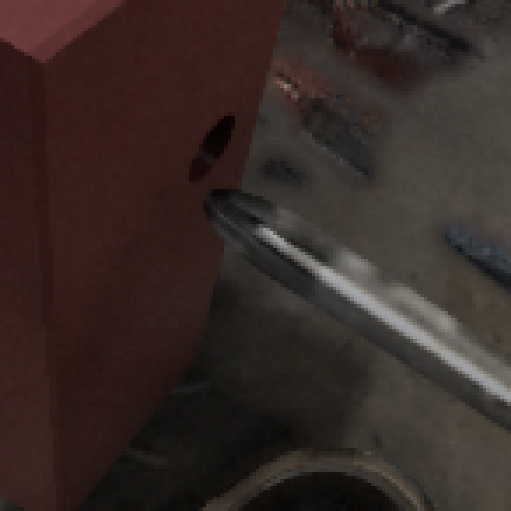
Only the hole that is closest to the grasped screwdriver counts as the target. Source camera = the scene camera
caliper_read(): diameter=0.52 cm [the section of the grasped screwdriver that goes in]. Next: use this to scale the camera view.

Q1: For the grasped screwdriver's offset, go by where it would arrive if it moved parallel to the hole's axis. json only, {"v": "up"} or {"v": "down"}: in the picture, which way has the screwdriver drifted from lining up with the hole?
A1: {"v": "down"}

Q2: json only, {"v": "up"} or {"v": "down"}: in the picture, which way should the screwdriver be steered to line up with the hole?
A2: {"v": "up"}

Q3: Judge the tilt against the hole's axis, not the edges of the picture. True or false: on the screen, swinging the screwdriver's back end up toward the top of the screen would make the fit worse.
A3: False

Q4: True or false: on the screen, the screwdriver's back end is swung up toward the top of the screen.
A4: False

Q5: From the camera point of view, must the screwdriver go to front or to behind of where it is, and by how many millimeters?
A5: To behind, 9.4 mm

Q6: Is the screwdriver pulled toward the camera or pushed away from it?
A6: pulled

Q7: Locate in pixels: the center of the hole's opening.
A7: (211,149)

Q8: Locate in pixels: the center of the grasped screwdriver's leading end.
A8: (206,195)

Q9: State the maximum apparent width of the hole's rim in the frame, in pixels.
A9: 80

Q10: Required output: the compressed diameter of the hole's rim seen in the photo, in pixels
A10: 23

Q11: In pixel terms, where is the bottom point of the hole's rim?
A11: (190,183)

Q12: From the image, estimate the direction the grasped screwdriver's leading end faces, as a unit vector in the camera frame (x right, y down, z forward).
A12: [-0.83, -0.55, -0.05]

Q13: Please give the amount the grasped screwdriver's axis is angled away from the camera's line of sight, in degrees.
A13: 75

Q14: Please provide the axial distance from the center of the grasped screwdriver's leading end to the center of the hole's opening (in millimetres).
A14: 4.2

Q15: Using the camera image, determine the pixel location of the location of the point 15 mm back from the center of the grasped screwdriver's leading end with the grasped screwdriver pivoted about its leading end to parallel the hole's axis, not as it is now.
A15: (371,297)

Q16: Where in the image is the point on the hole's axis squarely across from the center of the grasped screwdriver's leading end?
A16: (252,174)

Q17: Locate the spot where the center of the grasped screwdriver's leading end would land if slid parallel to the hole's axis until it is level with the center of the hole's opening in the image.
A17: (159,166)
